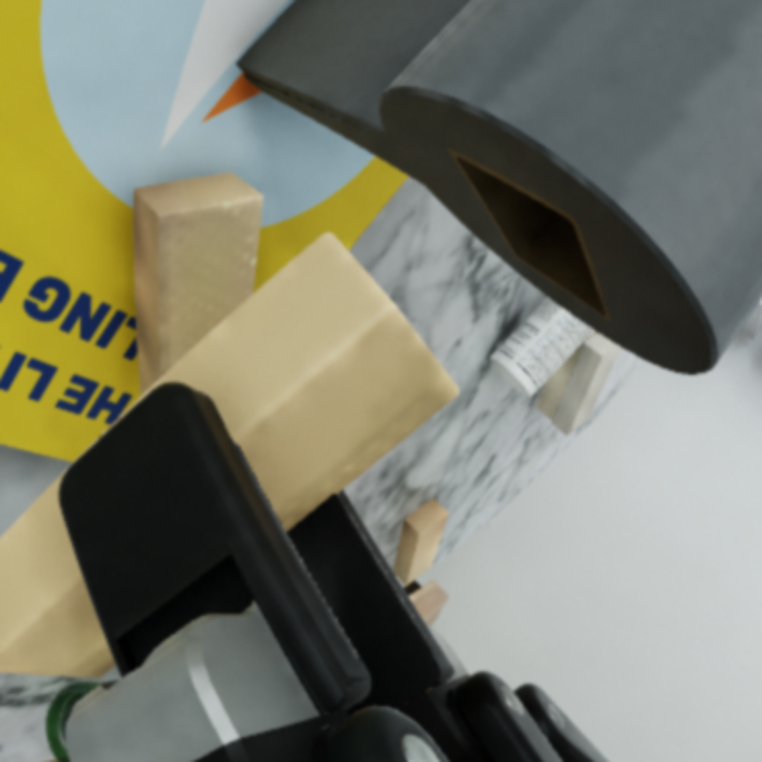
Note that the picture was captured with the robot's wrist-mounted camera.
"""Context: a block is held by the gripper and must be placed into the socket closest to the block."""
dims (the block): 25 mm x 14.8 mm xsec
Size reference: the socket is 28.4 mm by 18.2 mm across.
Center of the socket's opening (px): (539, 242)
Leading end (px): (400, 316)
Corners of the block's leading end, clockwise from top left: (326, 226), (395, 304), (463, 393), (404, 324)
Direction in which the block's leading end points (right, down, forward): [0.77, -0.64, -0.06]
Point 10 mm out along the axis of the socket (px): (492, 298)
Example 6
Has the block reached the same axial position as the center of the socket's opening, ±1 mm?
No
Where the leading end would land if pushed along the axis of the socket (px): (501, 196)
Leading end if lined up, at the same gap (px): (446, 354)
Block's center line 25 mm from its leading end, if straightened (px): (275, 469)
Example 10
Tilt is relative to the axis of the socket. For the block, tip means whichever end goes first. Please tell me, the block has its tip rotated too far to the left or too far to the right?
Too far to the right.
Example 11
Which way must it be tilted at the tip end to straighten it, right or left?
left
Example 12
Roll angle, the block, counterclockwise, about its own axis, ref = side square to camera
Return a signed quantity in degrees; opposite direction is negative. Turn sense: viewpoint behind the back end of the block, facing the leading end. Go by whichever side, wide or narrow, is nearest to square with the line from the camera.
35.3
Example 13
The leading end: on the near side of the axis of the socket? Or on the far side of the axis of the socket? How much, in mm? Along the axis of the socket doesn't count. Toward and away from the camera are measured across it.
5.8 mm to the near side
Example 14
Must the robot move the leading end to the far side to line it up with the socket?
Yes
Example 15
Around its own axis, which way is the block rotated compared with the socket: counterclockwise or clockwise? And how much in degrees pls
1.3° counterclockwise
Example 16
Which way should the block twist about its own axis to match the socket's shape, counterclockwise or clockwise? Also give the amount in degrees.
1.3° clockwise
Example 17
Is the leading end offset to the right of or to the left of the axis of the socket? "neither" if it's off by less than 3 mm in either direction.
Left
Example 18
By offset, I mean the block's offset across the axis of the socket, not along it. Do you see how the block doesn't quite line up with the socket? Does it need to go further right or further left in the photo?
It needs to go further right.
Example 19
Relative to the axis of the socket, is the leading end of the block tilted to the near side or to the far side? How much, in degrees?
1.4° to the far side
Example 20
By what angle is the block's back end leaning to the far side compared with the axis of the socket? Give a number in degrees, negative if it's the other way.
-1.4
